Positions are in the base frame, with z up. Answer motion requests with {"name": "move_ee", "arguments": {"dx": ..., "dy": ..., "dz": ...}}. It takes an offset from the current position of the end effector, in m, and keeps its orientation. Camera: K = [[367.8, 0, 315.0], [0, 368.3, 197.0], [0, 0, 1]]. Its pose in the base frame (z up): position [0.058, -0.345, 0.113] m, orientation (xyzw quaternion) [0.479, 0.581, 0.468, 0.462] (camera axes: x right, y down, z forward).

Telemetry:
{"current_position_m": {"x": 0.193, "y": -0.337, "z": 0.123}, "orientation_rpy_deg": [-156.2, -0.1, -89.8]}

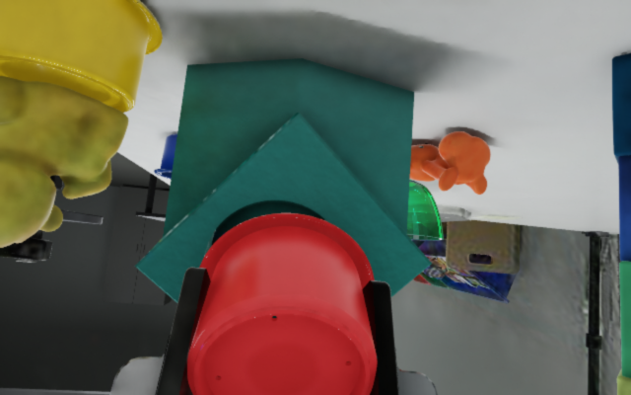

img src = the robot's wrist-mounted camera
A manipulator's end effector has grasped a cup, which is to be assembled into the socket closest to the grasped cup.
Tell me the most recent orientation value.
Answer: [-156.2, -0.1, -89.8]

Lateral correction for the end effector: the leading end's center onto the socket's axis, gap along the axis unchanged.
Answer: {"name": "move_ee", "arguments": {"dx": 0.004, "dy": -0.005, "dz": 0.010}}
